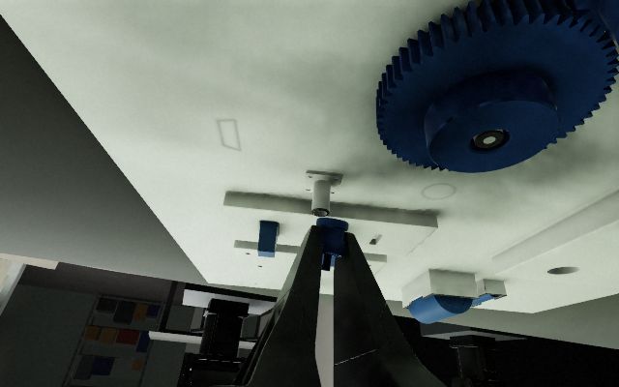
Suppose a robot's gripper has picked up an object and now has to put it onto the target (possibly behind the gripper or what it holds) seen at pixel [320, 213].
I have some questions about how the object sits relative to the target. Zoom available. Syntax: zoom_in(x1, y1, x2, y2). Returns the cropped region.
zoom_in(280, 180, 390, 290)
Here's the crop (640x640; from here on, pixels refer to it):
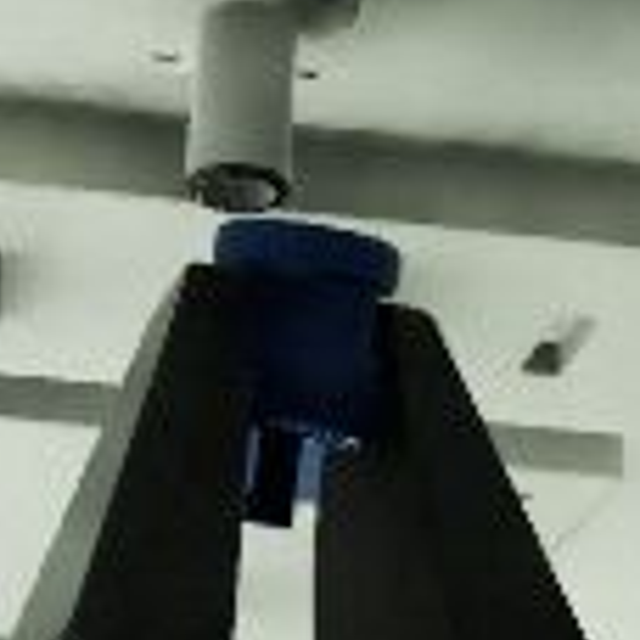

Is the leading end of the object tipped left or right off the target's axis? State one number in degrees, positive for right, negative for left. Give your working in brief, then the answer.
Leading end at x=309, y=237
20 mm back along its center line: x=271, y=495
If it were straight, that would be at x=300, y=486
The difference has a component of 27.8 px left
At about 13.46 px/mm, that's 27.8 / 13.46 = 2.1 mm
Its back end leans asin(2.1 / 20) = 6° that way, so its leading end points right
Answer: +6

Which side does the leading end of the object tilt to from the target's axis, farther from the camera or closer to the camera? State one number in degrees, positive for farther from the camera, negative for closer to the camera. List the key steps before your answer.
If it were straight, the object would be seen about 65° from end-on
It's seen about 80° from end-on
Its back end leans 80 - 65 = 15° farther from the camera, so its leading end points closer to the camera
Answer: -15

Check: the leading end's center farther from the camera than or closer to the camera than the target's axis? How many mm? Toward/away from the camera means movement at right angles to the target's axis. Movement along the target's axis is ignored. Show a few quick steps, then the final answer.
Leading end at x=309, y=237, target at x=236, y=193
Gap along the axis ≈ 3.5 mm
Pushed straight on, it lands at x=311, y=197
Its miss has a component of 0.0 px farther from the camera
Scale that way ≈ 5.55 px/mm
Offset = 0.0 / 5.55 = 0.0 mm
Answer: 0.0 mm

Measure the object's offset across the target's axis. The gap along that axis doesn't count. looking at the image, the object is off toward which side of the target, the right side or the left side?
the right side

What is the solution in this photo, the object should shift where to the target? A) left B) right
A

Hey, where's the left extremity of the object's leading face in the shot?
x=216, y=223

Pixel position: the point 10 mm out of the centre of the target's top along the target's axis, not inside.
x=229, y=310

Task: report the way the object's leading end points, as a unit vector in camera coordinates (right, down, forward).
[0.16, -0.96, 0.24]

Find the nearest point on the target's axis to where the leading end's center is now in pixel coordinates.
x=234, y=233
